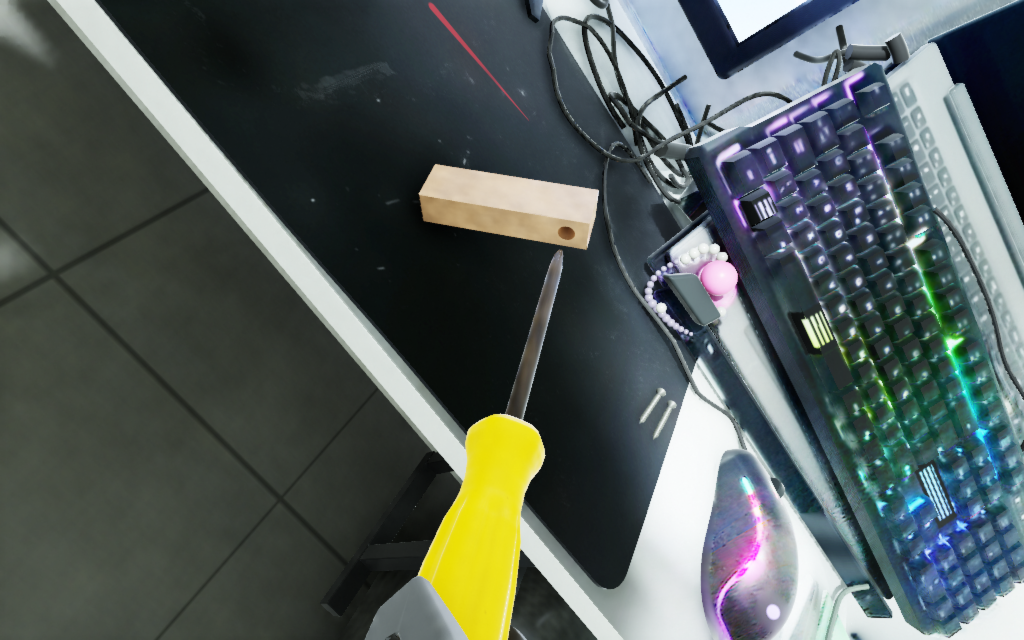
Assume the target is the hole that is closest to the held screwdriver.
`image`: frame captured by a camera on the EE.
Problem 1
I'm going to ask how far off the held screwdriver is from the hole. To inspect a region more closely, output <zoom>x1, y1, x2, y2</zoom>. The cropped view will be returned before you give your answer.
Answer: <zoom>520, 200, 630, 310</zoom>
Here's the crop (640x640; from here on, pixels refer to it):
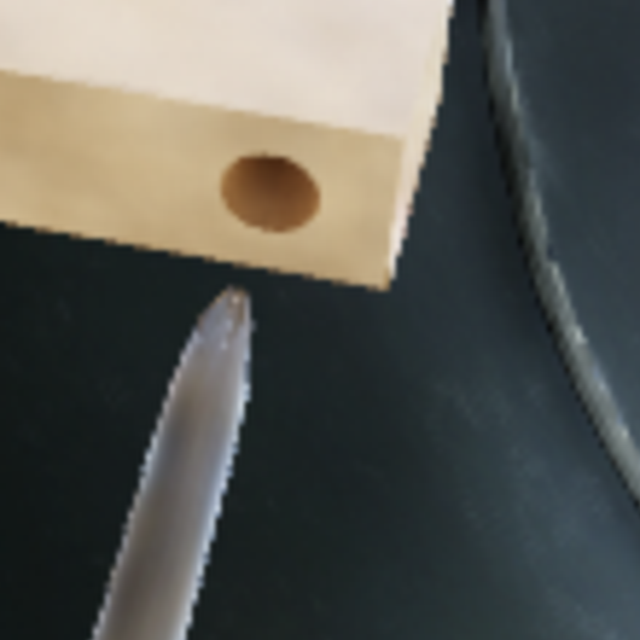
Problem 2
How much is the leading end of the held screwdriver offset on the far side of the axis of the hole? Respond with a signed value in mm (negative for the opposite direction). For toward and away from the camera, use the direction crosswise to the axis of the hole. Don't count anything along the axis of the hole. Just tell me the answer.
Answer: -0.7
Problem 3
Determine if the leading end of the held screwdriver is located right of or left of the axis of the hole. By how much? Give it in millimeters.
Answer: Left, 0.3 mm
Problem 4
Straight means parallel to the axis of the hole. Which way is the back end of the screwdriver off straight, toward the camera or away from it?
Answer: Toward the camera, by 12°.
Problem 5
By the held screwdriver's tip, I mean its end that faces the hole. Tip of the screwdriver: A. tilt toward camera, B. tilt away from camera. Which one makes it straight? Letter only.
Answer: A
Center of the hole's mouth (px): [269, 193]
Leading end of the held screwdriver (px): [235, 293]
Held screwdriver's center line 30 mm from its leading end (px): [173, 514]
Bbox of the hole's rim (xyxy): [219, 154, 320, 232]
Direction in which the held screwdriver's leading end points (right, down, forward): [0.21, -0.62, 0.76]
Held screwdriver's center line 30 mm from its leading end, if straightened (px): [151, 573]
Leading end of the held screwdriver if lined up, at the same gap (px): [237, 301]
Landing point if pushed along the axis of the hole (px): [268, 186]
